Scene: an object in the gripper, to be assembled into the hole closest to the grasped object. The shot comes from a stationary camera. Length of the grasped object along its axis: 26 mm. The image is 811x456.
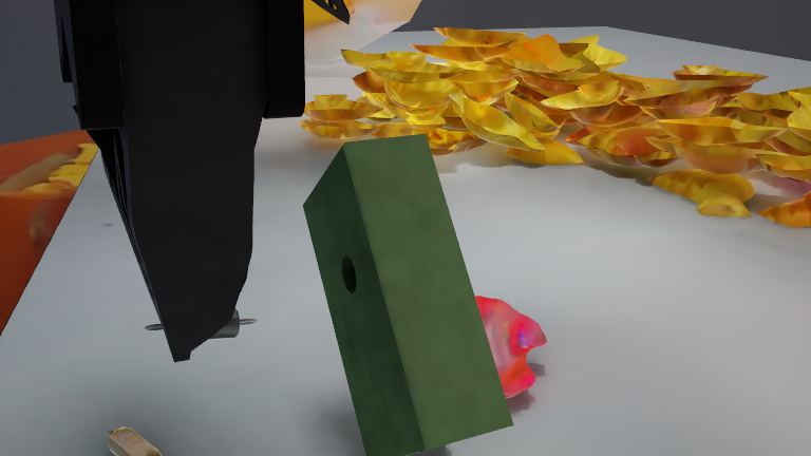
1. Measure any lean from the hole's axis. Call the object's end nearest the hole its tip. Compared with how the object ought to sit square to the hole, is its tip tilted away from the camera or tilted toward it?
Away from the camera

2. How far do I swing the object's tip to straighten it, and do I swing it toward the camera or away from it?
3.0°, toward the camera

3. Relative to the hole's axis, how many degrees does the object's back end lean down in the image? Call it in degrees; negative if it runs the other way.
-7.4

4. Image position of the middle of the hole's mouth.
(348, 274)

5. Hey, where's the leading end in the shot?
(258, 320)

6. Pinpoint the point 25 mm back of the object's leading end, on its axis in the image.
(149, 327)

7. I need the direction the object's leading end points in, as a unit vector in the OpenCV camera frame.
[0.89, -0.01, 0.45]

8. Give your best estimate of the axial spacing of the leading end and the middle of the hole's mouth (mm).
25 mm

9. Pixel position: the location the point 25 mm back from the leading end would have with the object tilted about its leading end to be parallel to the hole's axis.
(150, 342)

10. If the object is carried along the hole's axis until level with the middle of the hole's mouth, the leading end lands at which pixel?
(353, 302)
